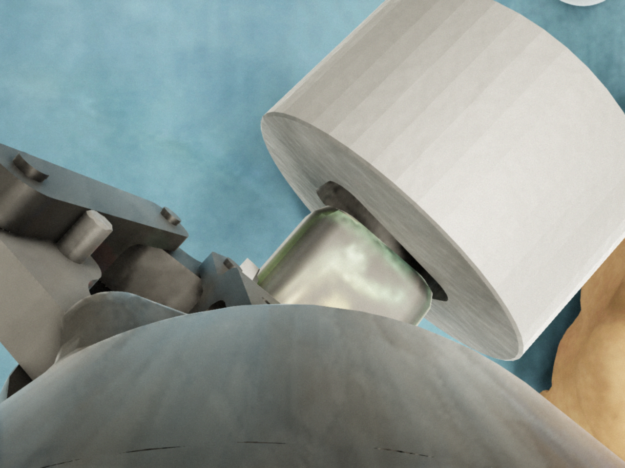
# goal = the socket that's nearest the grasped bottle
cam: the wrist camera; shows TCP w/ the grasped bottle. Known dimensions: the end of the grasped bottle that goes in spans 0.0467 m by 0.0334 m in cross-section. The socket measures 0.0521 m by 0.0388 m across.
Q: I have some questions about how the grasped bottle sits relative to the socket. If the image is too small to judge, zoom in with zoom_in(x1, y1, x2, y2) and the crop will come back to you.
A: zoom_in(230, 150, 470, 390)
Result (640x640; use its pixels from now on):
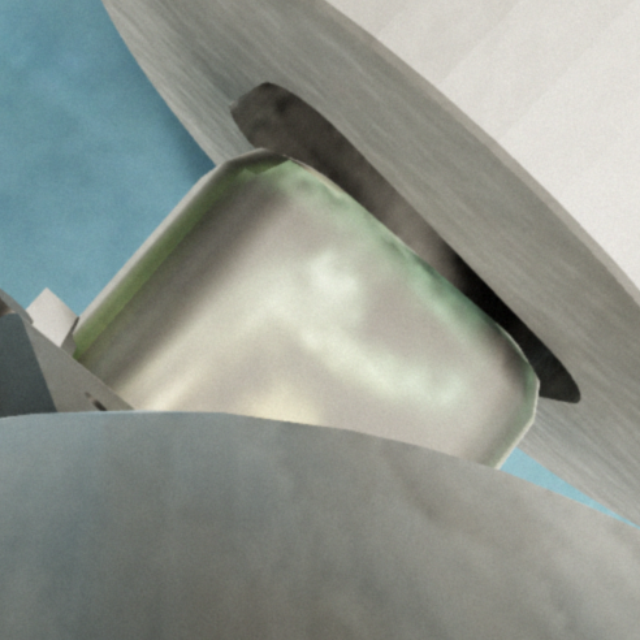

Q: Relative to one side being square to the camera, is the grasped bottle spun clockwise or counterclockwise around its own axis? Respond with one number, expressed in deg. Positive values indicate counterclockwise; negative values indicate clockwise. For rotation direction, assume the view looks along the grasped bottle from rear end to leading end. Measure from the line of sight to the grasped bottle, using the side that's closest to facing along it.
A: -10.3

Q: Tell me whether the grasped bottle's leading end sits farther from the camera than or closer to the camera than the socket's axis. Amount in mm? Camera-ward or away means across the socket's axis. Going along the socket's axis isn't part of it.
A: 3.8 mm closer

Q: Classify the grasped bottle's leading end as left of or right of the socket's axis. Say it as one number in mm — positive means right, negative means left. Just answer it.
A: 0.5

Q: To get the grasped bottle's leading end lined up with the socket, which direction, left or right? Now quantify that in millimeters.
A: 0.5 mm left

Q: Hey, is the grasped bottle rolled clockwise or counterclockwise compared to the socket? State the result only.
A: counterclockwise

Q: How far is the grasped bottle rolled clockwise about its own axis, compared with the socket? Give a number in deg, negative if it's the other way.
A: -2.2

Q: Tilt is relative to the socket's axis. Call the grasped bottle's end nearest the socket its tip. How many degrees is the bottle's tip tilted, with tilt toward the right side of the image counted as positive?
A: -4.8°

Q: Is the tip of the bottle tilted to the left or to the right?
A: The tip is tilted to the left.
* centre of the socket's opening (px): (395, 247)
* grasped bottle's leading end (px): (384, 264)
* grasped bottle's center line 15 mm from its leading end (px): (305, 362)
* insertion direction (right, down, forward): [0.70, -0.70, 0.15]
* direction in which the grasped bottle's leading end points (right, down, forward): [0.63, -0.76, 0.17]
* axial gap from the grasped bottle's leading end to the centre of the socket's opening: 3.4 mm
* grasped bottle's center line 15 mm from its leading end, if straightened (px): (297, 355)
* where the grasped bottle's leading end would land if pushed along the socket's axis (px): (403, 244)
